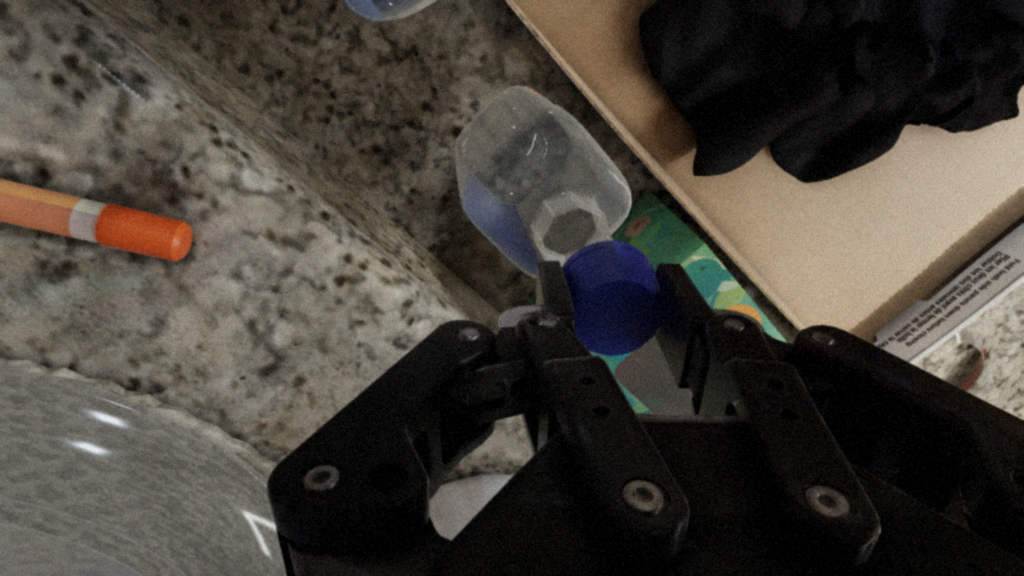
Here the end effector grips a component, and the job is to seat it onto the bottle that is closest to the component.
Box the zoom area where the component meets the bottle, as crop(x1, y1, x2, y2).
crop(500, 150, 690, 340)
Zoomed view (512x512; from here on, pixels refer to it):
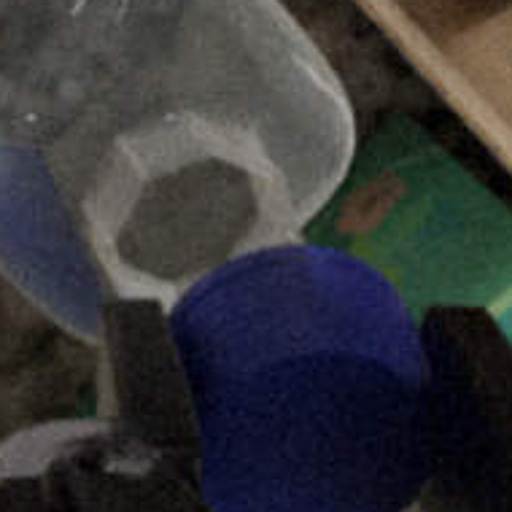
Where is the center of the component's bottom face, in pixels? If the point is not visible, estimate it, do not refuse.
x=281, y=364
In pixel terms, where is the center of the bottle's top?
x=203, y=244
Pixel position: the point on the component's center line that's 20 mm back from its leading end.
x=313, y=449
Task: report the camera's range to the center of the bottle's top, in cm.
18.8 cm
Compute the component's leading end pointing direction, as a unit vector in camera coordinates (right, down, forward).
[-0.02, -0.46, 0.89]
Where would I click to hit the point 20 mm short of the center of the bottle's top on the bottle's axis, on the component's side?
x=244, y=302
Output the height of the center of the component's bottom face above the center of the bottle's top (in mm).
17.7 mm
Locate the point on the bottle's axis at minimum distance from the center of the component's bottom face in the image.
x=239, y=294
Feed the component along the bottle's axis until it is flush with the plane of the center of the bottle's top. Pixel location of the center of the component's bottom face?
x=243, y=308
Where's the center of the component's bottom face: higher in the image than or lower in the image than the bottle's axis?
lower
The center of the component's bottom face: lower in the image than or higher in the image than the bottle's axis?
lower
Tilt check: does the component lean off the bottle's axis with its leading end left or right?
right
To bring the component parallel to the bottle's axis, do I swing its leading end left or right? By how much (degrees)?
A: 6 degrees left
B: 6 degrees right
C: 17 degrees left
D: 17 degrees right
A
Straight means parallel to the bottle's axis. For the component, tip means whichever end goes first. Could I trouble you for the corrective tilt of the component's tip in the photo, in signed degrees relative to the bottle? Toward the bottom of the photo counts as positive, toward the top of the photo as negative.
+3°
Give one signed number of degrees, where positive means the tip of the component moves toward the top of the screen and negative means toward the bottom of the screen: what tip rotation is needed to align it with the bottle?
-3
